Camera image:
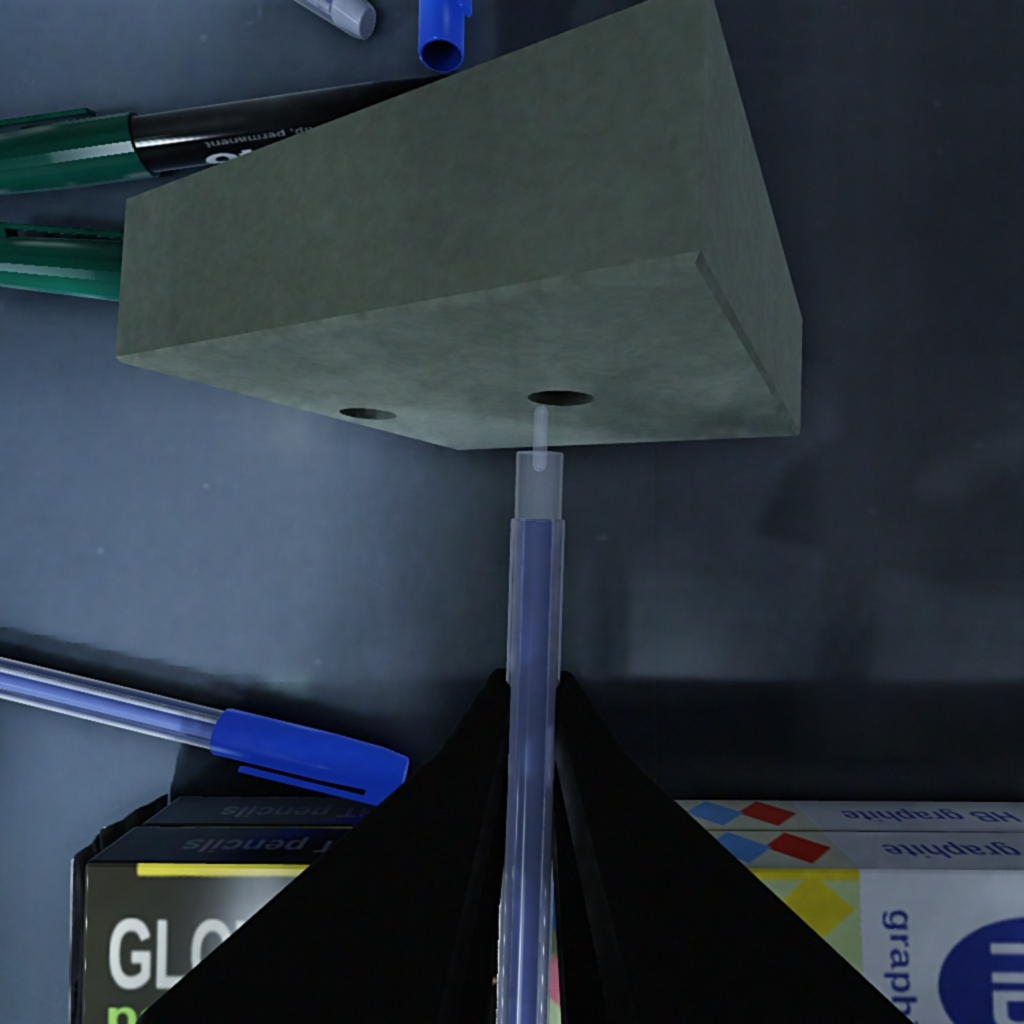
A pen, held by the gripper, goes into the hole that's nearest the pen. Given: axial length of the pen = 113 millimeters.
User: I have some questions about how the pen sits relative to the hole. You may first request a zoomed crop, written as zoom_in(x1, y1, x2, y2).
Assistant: zoom_in(460, 370, 680, 590)
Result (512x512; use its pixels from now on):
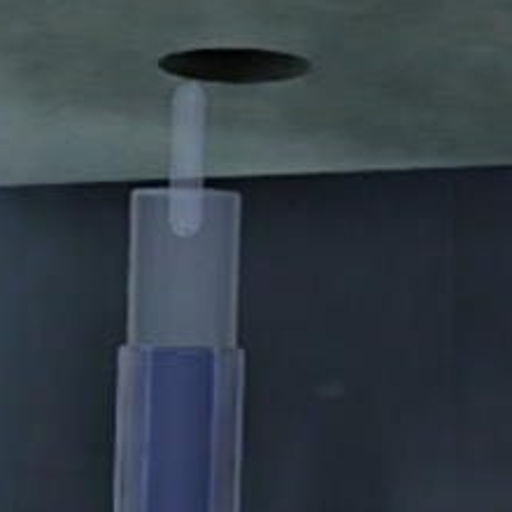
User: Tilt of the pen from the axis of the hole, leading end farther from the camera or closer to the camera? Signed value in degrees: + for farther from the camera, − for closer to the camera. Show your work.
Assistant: If it were straight, the pen would be seen about 78° from end-on
It's seen about 81° from end-on
Its tail end leans 81 - 78 = 3° farther from the camera, so its leading end points closer to the camera
So: -3
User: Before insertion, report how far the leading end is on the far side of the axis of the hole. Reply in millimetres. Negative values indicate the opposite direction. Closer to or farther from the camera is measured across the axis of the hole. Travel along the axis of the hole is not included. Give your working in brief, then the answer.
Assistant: Leading end at [189, 82], hole at [235, 66]
Gap along the axis ≈ 0.2 mm
Pushed straight in, it lands at [190, 79]
Its miss has a component of 14.1 px farther from the camera
Scale that way ≈ 3.24 px/mm
Offset = 14.1 / 3.24 = 4.4 mm
So: 4.4
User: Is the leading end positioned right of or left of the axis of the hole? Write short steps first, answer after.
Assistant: Leading end at [189, 82], hole at [235, 66]
Gap along the axis ≈ 0.2 mm
Pushed straight in, it lands at [190, 79]
Its miss has a component of 44.6 px left
Scale that way ≈ 14.74 px/mm
Offset = 44.6 / 14.74 = 3.0 mm
So: left
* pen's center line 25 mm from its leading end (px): [179, 441]
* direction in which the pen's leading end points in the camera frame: [0.03, -1.00, -0.01]
